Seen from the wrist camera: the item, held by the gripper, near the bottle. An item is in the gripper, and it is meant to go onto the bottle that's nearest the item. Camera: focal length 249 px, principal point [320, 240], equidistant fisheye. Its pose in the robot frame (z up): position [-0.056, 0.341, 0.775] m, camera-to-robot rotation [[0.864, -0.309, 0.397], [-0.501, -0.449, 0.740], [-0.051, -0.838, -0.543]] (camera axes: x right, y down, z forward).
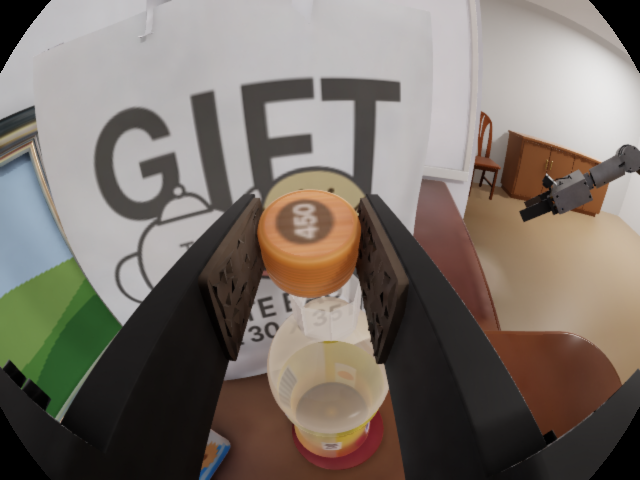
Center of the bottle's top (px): [325, 287]
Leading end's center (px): [310, 257]
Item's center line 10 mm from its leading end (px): [309, 239]
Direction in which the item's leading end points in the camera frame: [0.00, 0.63, 0.78]
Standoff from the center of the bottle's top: 10 mm
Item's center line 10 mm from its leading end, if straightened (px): [308, 232]
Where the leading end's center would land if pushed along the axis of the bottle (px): [312, 279]

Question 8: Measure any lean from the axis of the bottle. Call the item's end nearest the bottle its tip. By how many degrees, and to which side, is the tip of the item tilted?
2.0° to the left

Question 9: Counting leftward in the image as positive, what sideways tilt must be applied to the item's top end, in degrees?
2.0°

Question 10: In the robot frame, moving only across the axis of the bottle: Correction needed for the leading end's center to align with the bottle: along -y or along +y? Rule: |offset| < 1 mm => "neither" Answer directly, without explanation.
-y

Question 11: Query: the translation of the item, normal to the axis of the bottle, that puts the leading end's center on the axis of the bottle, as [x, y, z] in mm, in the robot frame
[1.9, -6.6, 0.0]

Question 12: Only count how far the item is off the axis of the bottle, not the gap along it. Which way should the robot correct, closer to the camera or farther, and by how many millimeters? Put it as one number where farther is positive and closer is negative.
-5 mm

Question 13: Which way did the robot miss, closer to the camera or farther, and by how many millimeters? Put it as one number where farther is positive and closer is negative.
+5 mm

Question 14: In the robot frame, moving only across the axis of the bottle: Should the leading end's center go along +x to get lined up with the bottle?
Yes

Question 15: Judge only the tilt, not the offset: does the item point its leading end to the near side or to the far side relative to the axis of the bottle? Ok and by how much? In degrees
18.4° to the far side

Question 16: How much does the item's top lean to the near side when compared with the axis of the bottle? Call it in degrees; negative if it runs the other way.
18.4

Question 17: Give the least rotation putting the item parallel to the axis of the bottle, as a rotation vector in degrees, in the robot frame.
[-17, 7, 0]

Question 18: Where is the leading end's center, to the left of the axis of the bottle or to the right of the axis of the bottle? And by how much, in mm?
5 mm left

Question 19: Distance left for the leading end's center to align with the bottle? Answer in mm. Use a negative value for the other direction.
-5
